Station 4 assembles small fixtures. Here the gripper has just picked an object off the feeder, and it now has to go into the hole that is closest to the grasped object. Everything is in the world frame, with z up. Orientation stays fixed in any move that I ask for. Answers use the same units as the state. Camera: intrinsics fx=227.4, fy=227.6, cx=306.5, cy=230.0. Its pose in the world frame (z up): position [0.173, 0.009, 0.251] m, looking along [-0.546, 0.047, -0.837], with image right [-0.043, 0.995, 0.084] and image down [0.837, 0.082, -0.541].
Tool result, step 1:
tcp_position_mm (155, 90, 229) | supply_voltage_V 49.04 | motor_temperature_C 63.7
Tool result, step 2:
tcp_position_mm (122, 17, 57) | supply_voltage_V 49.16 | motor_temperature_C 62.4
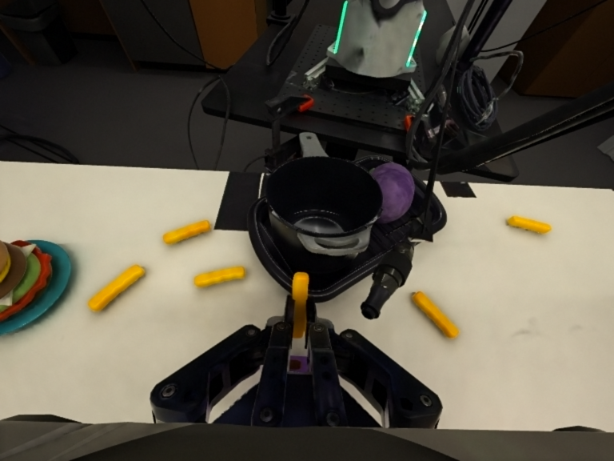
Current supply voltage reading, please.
49.16 V
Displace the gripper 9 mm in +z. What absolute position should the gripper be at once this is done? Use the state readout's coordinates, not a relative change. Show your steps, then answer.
Now at (122, 17, 57)
Move by (0, 0, 9)
x: 122 + 0 = 122
y: 17 + 0 = 17
z: 57 + 9 = 66
Answer: (122, 17, 66)
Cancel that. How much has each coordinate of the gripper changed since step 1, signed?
(-33, -73, -172)
